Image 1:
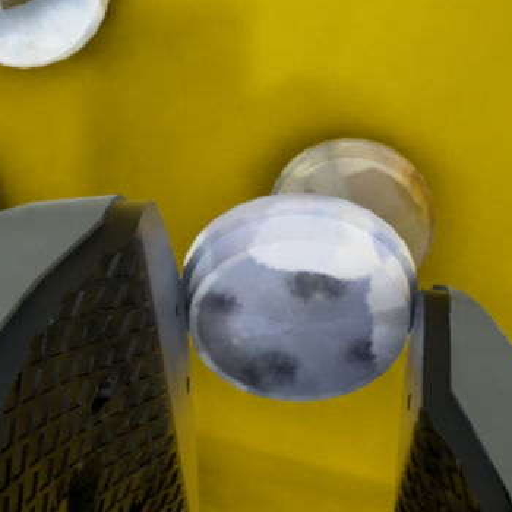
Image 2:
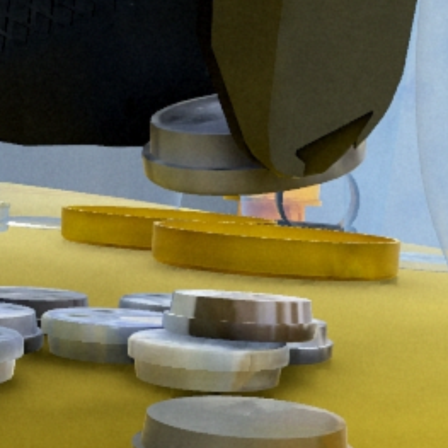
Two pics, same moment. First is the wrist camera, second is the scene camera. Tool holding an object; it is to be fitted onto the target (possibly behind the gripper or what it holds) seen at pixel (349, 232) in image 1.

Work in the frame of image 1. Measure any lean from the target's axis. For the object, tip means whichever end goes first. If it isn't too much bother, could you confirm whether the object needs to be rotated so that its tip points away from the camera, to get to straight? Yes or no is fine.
Yes
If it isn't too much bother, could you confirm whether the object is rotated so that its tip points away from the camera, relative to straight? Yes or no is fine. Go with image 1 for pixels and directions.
No
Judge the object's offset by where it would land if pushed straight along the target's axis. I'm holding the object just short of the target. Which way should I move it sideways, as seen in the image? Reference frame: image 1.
Right.
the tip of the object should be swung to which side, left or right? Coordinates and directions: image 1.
right
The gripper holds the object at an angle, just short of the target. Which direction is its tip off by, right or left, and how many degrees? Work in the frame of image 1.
Left, 5 degrees
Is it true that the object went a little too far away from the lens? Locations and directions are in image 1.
No
